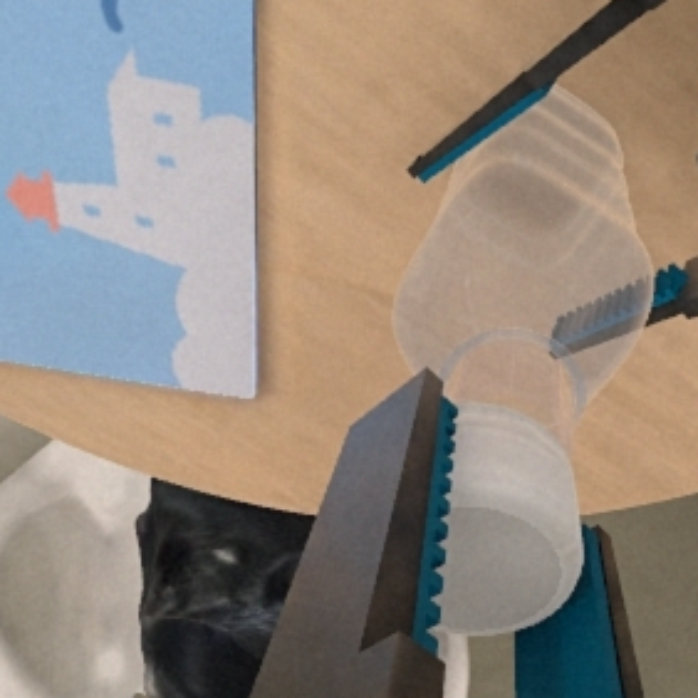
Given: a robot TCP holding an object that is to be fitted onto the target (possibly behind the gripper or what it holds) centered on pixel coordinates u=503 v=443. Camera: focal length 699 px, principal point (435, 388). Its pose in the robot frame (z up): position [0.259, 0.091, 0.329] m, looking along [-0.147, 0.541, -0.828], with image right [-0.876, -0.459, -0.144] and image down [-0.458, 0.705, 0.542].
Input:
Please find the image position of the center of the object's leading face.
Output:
(474, 473)

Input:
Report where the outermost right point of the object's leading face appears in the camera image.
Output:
(567, 481)

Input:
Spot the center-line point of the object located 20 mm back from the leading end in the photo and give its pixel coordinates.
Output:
(470, 563)

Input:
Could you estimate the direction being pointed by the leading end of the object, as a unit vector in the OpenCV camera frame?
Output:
[0.07, -0.56, 0.83]

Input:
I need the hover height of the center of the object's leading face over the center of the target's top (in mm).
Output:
18.4 mm

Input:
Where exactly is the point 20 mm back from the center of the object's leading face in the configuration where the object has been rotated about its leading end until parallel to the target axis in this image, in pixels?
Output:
(460, 561)

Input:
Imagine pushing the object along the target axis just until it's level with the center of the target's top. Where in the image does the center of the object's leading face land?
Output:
(483, 411)

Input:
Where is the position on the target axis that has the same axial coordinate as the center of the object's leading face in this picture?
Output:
(496, 507)

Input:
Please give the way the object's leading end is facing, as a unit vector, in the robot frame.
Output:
[0.07, 0.02, -1.00]

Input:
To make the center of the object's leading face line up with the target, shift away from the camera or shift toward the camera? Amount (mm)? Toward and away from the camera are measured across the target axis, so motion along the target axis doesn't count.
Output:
Away, 7.0 mm

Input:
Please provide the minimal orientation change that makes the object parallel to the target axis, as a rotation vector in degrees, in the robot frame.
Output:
[-1, 4, 0]

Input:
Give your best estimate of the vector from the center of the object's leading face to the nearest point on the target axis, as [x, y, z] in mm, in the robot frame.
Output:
[-7.0, 4.5, 0.0]

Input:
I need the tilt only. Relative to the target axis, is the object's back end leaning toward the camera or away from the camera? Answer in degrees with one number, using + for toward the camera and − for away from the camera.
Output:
-1

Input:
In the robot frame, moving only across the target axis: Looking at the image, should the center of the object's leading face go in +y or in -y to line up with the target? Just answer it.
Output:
+y

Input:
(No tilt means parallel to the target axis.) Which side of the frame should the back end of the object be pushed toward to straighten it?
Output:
Left

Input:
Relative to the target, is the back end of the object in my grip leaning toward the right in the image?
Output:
Yes

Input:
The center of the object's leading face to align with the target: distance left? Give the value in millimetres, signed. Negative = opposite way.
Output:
-4.5

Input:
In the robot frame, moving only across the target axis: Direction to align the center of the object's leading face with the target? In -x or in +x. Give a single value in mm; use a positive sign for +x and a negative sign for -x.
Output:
-7.0
